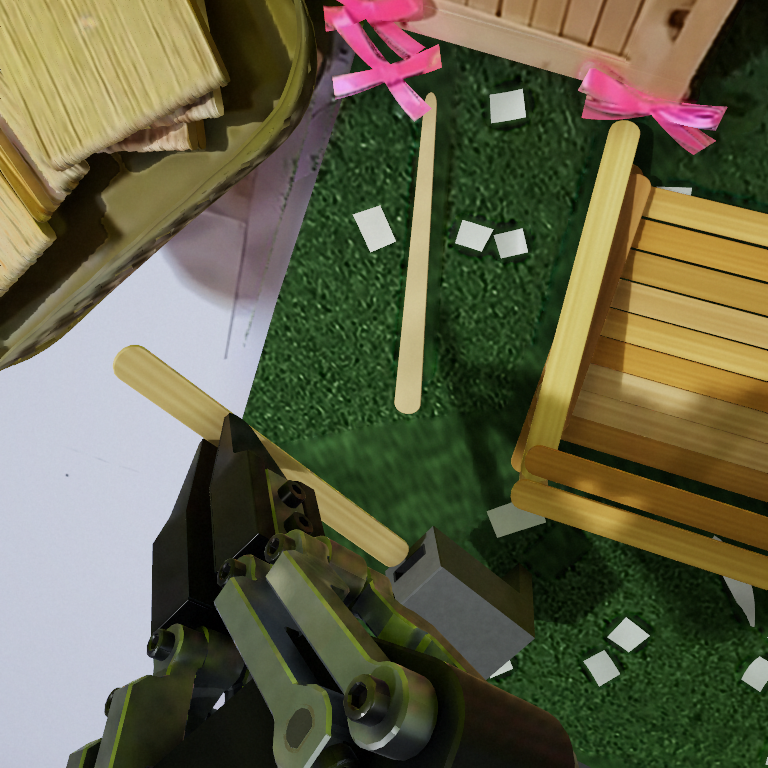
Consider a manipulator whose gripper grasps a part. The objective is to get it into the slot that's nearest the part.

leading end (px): [403, 558]
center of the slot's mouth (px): [409, 563]
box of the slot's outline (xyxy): [395, 545, 424, 580]
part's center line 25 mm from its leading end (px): [351, 521]
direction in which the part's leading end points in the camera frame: [0.63, 0.57, 0.53]
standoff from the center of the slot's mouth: 2.5 mm
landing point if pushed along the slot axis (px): [408, 563]
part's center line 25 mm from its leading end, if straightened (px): [343, 513]

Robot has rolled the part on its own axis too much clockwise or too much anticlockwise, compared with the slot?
anticlockwise

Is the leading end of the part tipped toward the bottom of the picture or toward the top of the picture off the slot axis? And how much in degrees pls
1 deg up

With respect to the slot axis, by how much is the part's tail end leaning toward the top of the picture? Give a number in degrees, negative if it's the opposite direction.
-1

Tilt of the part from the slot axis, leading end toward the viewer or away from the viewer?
away

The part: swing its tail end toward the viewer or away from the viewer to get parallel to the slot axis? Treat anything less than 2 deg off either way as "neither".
away

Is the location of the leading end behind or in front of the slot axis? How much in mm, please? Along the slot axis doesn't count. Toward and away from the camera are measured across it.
0.3 mm behind

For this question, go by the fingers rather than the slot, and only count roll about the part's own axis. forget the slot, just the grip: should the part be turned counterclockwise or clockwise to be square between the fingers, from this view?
clockwise

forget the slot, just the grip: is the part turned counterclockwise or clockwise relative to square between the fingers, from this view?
counterclockwise
